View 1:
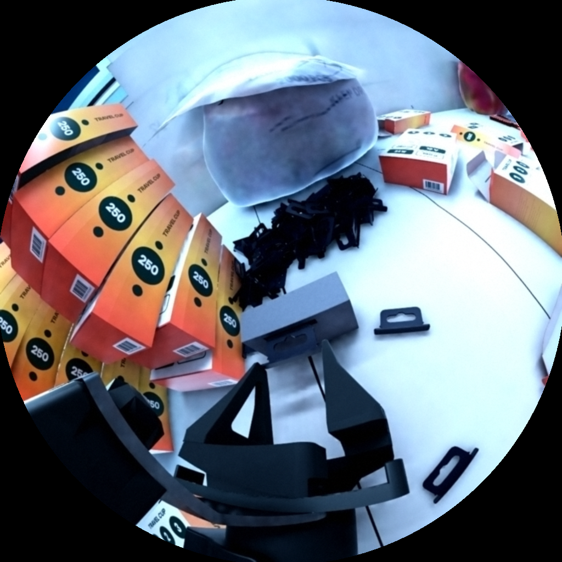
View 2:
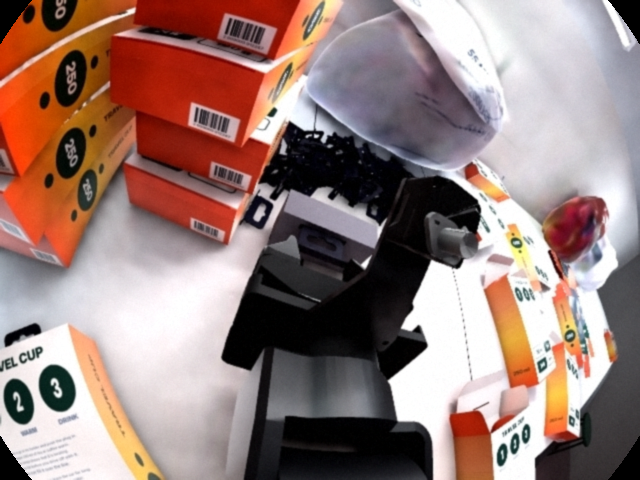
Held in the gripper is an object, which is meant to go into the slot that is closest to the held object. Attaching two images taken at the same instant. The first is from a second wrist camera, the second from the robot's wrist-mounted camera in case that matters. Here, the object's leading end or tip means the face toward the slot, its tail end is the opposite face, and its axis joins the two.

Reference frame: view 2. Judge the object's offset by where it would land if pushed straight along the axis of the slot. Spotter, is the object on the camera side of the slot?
Yes
